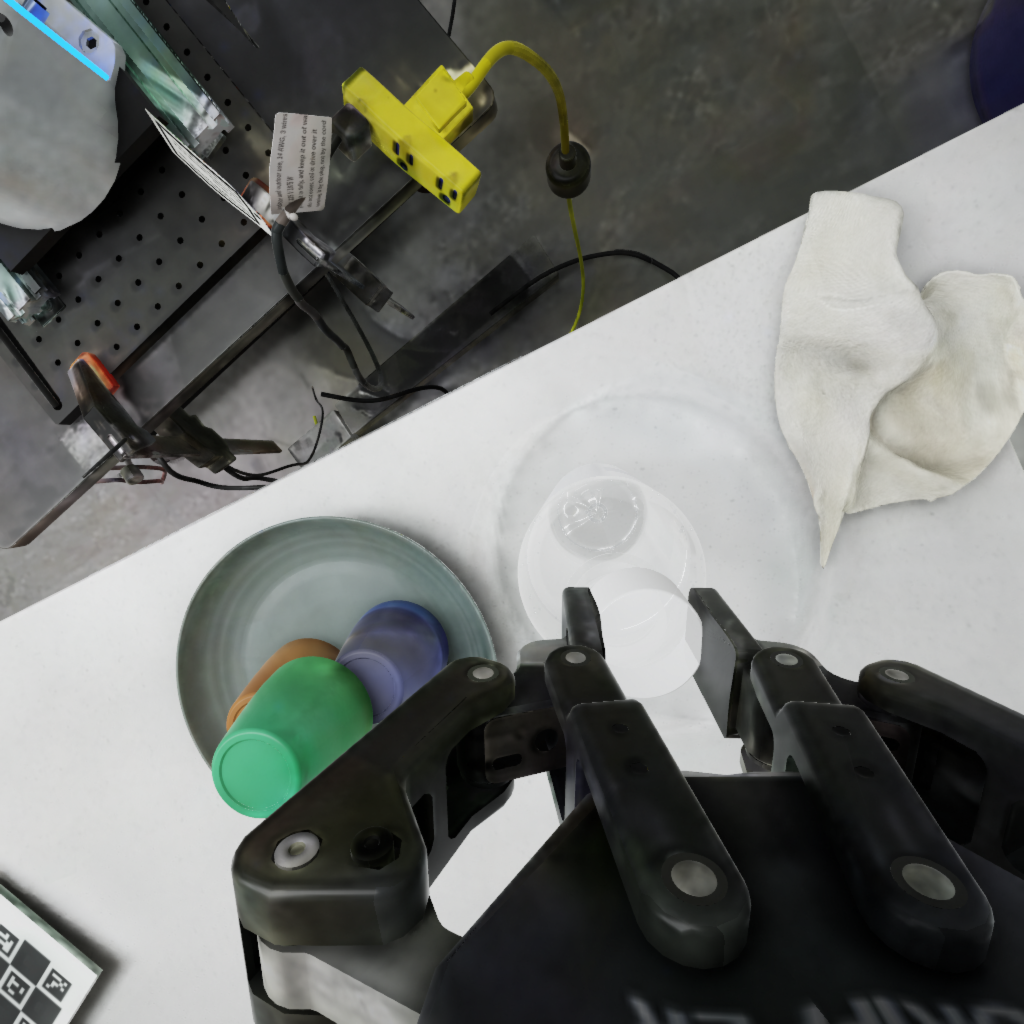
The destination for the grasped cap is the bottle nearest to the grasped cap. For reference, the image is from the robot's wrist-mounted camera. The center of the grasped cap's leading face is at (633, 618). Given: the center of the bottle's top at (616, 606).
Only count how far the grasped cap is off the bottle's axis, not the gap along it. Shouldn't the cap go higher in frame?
No
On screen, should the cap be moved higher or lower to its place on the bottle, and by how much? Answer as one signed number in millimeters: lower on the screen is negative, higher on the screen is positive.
-1.7 mm
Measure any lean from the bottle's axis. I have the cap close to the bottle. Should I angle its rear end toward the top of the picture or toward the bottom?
Top
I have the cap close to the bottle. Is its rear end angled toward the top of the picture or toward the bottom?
Bottom
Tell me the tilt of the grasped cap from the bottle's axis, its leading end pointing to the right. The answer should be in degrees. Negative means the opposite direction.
-6
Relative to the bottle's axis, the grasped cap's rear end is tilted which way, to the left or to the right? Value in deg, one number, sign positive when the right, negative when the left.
+6
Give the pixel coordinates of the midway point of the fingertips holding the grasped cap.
(635, 619)
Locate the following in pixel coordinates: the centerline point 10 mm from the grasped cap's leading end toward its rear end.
(640, 633)
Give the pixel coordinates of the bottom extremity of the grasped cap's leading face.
(631, 668)
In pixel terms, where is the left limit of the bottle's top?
(562, 605)
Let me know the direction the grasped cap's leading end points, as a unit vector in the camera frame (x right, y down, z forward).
[0.01, -0.21, 0.98]
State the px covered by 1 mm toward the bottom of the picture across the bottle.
3.2
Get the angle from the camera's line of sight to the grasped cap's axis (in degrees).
24 degrees
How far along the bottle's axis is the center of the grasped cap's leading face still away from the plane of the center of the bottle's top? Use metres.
Can't tell exactly when looking along the axis: roughly 0.0010 to 0.0220 m. A side view would settle it.
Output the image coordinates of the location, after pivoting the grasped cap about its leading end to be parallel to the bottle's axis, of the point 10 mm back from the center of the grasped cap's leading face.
(636, 629)
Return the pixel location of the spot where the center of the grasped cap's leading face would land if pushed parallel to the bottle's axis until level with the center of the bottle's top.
(628, 601)
